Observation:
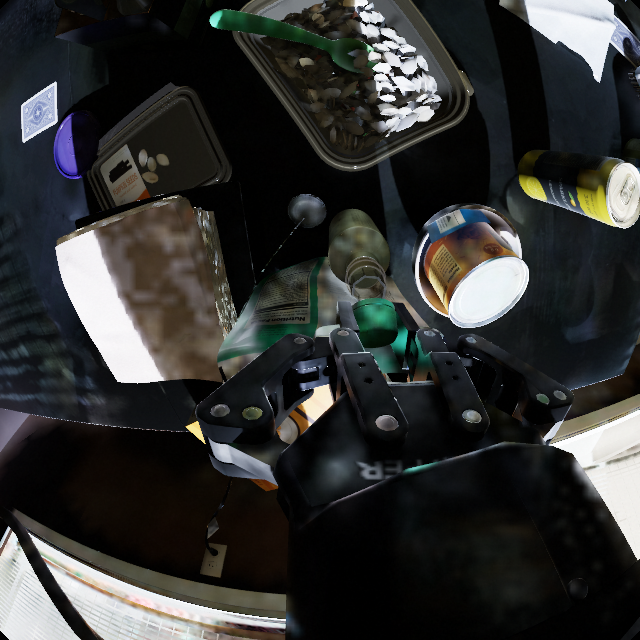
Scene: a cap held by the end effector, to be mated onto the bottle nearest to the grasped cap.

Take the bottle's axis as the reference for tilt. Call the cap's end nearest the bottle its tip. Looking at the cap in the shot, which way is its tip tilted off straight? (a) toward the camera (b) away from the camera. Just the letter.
a

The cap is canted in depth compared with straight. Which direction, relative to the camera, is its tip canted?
Toward the camera

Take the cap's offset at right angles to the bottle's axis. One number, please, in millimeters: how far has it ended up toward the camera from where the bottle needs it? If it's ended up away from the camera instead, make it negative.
-6 mm

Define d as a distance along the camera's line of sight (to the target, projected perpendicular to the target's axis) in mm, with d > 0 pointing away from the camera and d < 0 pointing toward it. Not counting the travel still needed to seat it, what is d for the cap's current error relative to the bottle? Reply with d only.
6

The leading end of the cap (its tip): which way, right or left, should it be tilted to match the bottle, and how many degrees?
Left, 7°

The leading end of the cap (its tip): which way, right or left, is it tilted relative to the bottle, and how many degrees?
Right, 7°
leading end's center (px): [371, 310]
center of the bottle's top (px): [368, 291]
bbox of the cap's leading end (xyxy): [349, 297, 394, 321]
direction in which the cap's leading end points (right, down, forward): [0.00, -0.88, 0.48]
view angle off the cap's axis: 60°
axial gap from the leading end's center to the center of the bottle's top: 12 mm
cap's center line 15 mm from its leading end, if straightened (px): [375, 323]
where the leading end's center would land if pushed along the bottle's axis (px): [369, 300]
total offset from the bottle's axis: 6 mm
